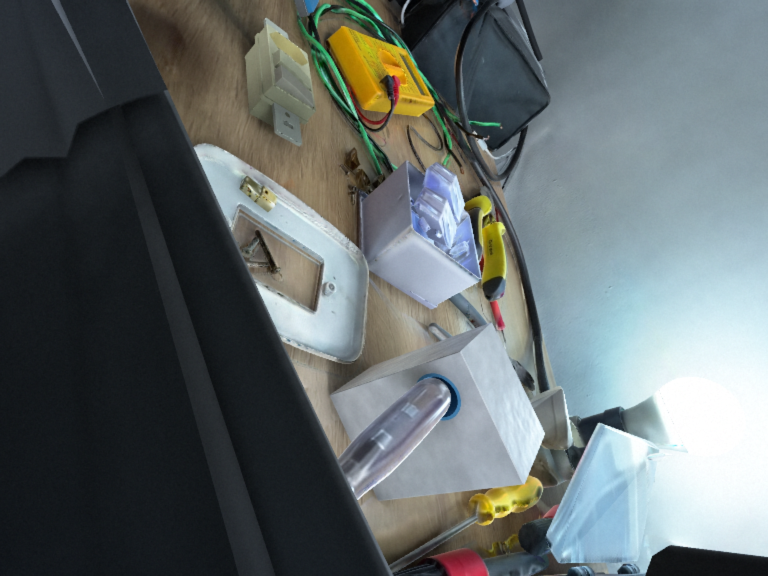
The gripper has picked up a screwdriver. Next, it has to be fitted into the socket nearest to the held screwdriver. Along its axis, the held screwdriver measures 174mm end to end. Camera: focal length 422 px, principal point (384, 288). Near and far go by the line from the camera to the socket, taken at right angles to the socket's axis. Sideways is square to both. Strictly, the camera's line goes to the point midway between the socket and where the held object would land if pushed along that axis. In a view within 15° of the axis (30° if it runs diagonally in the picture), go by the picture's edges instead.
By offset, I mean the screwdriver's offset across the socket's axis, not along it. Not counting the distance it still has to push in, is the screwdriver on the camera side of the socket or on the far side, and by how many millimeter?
On the camera side, 4.0 mm.
